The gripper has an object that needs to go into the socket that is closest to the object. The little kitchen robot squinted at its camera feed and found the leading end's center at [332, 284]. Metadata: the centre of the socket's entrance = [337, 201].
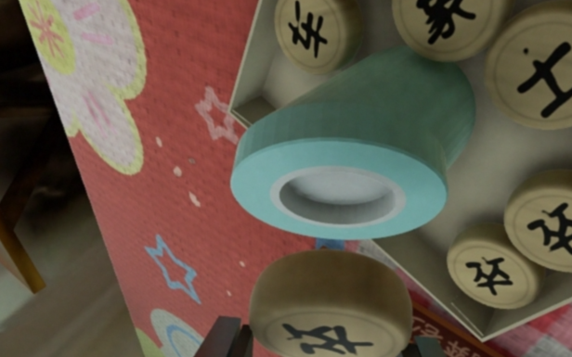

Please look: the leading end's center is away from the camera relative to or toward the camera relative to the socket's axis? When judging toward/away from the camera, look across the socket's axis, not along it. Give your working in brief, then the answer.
Leading end at [332, 284], socket at [337, 201]
Gap along the axis ≈ 27.7 mm
Pushed straight in, it lands at [339, 159]
Its miss has a component of 41.2 px toward the camera
Scale that way ≈ 2.02 px/mm
Offset = 41.2 / 2.02 = 20.4 mm
Final answer: toward
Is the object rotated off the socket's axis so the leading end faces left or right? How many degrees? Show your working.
Leading end at [332, 284]
10 mm back along its center line: [328, 336]
If it were straight, that would be at [328, 340]
The difference has a component of 0.5 px left
At about 5.75 px/mm, that's 0.5 / 5.75 = 0.1 mm
Its tail end leans asin(0.1 / 10) = 1° that way, so its leading end points right
Final answer: right, 1°
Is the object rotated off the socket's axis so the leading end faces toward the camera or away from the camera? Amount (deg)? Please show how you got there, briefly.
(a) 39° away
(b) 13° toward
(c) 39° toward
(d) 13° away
Leading end at [332, 284]
10 mm back along its center line: [328, 336]
If it were straight, that would be at [328, 340]
The difference has a component of 2.1 px toward the camera
At about 0.93 px/mm, that's 2.1 / 0.93 = 2.3 mm
Its tail end leans asin(2.3 / 10) = 13° that way, so its leading end points away from the camera
Final answer: d
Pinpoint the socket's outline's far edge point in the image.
[335, 224]
